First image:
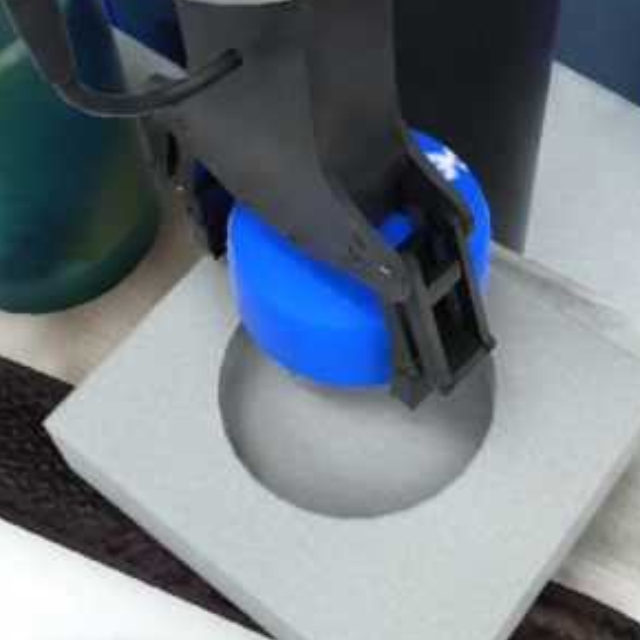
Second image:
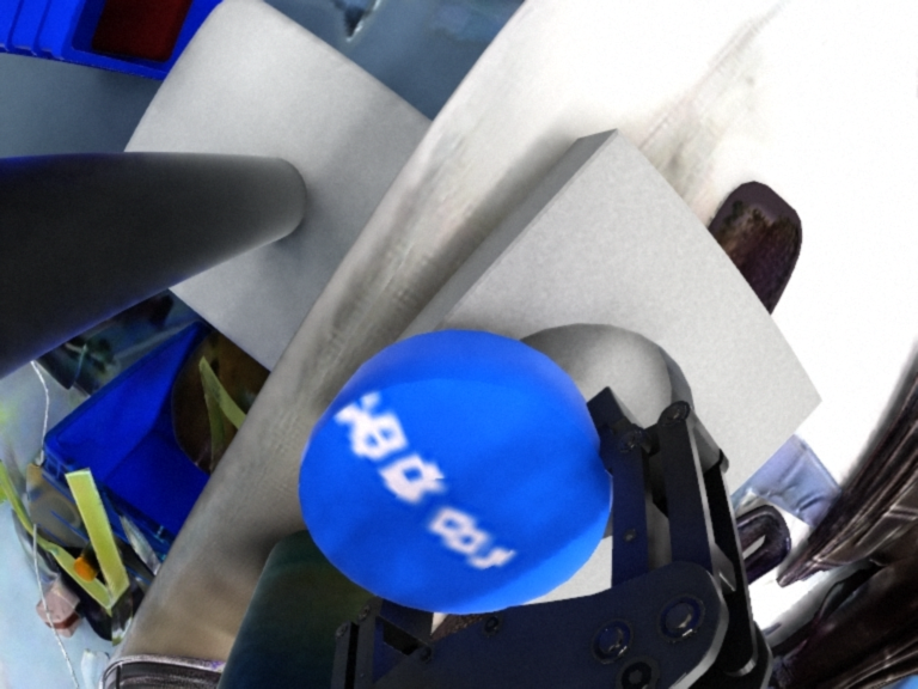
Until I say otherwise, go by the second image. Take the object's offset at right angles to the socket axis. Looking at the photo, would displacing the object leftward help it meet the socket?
No
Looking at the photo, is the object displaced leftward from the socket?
Yes
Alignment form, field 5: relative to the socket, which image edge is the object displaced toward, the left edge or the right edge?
Left edge
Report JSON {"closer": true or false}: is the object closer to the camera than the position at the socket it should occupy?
{"closer": true}
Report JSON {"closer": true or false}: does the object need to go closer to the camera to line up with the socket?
{"closer": false}
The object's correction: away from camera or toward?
Away from the camera.
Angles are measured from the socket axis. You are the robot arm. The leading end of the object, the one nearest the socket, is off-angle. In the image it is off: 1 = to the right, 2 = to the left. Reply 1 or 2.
1
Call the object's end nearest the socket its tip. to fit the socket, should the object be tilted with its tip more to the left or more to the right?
left
